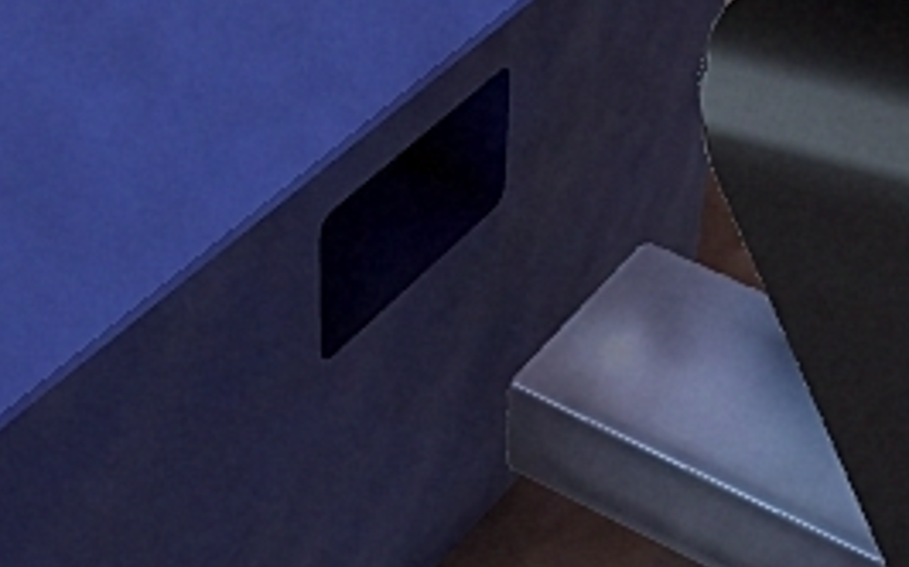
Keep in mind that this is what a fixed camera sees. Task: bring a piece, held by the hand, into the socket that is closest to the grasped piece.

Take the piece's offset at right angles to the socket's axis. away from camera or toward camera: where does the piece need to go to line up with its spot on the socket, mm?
toward camera, 7 mm

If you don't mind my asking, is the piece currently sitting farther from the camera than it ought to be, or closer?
farther

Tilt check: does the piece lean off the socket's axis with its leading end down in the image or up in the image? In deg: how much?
up, 1 deg

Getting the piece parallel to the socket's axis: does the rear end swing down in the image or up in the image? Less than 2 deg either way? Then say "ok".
ok

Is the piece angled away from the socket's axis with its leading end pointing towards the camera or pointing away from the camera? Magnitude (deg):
0 deg

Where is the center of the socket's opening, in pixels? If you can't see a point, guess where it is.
(418, 209)

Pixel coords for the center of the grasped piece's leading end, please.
(573, 348)

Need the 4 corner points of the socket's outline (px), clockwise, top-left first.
(319, 221), (511, 60), (504, 199), (320, 367)

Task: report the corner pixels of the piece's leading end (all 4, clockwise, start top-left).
(644, 233), (636, 320), (499, 470), (502, 380)

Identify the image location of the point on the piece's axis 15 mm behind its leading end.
(774, 443)

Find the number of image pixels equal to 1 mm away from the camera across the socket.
6.9

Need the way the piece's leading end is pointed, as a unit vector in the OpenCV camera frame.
[-0.86, -0.34, 0.38]

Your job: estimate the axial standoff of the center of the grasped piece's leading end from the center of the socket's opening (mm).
11 mm

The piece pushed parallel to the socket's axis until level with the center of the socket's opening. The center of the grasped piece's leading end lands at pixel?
(435, 285)
